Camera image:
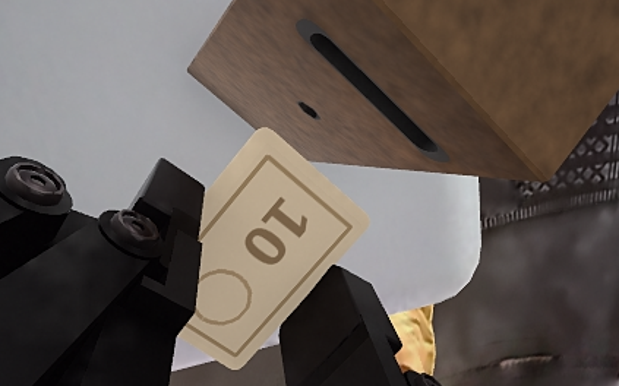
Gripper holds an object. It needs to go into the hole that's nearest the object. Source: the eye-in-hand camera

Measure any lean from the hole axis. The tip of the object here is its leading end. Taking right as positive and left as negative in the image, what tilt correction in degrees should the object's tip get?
-4°

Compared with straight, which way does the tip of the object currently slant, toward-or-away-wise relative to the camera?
Toward the camera

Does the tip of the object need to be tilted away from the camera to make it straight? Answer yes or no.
yes

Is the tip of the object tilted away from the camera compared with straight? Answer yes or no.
no

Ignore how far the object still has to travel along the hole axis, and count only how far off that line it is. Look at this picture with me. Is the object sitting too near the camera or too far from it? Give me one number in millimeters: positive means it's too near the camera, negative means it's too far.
-7.1 mm
